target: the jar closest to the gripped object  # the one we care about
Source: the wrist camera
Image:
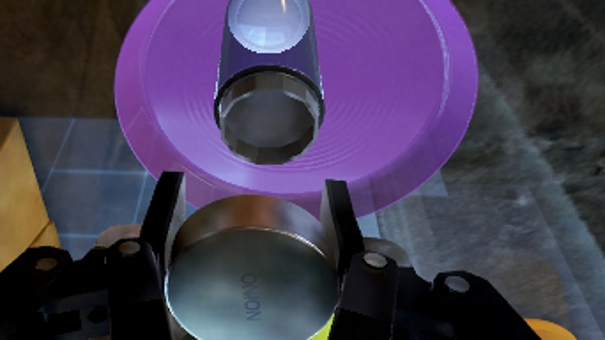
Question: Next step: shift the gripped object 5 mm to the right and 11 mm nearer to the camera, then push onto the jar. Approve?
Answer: No. That move goes the wrong way. Tilt the gripped object's rear end 11° further from the camera, pivoting on its leading end. Move the gripped object 5 mm to the right and 11 mm further from the camera. Then guide it straight on.
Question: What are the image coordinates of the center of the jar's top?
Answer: (268, 129)
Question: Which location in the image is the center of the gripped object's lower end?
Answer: (252, 260)
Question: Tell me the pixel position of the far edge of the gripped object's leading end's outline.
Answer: (252, 318)
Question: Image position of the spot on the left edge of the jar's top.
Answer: (219, 128)
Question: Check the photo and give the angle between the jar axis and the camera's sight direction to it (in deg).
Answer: 39°
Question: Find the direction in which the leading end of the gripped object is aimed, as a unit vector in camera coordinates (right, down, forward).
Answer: [0.04, -0.48, 0.88]
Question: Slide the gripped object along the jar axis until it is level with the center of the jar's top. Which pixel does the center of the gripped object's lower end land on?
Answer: (256, 105)
